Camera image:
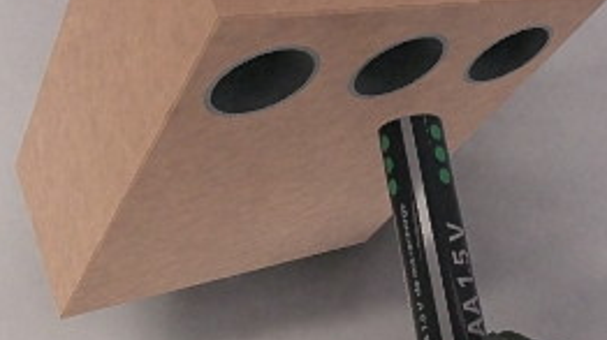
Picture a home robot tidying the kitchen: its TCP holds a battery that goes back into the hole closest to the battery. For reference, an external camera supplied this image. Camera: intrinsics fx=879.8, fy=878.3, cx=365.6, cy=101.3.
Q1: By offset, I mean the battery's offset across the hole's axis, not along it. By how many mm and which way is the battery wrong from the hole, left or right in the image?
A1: 3 mm left

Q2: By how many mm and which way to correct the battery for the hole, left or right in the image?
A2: 3 mm right

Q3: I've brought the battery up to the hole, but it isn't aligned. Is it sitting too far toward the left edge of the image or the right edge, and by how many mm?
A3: The left edge, 3 mm

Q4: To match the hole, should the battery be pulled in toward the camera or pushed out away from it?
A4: Pushed out

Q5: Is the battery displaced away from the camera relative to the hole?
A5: No

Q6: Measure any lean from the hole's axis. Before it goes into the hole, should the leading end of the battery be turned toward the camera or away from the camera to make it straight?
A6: away

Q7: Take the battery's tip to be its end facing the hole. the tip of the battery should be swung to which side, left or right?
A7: left

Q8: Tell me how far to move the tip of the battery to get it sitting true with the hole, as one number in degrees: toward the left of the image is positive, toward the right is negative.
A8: 15°

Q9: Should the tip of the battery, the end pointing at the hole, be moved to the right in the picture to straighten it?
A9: No
